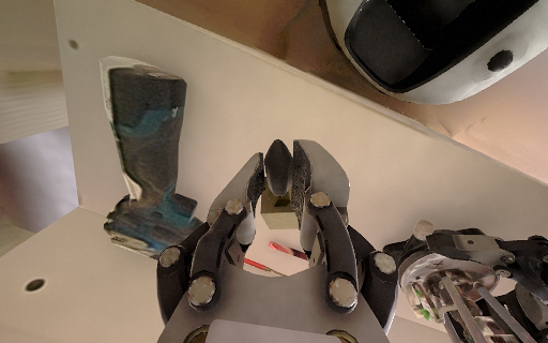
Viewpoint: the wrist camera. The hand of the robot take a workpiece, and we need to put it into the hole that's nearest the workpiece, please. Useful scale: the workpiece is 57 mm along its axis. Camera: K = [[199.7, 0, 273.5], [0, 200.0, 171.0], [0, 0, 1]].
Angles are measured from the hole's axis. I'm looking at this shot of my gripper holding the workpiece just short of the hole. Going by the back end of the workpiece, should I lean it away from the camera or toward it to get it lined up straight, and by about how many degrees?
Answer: Toward the camera, 8°
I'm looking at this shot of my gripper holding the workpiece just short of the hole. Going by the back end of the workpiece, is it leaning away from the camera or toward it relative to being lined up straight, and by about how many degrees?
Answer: Away from the camera, 8°
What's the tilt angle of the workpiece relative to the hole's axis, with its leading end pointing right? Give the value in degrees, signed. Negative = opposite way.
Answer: -8
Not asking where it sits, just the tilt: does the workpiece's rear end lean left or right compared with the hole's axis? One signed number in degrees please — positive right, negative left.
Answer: +8
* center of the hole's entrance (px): [280, 195]
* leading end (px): [279, 194]
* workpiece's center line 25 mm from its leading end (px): [279, 174]
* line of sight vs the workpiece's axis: 34 deg
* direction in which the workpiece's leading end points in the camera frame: [0.04, 0.65, 0.76]
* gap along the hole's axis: 2.7 mm
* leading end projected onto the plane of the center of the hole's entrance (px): [280, 196]
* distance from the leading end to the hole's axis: 0.5 mm
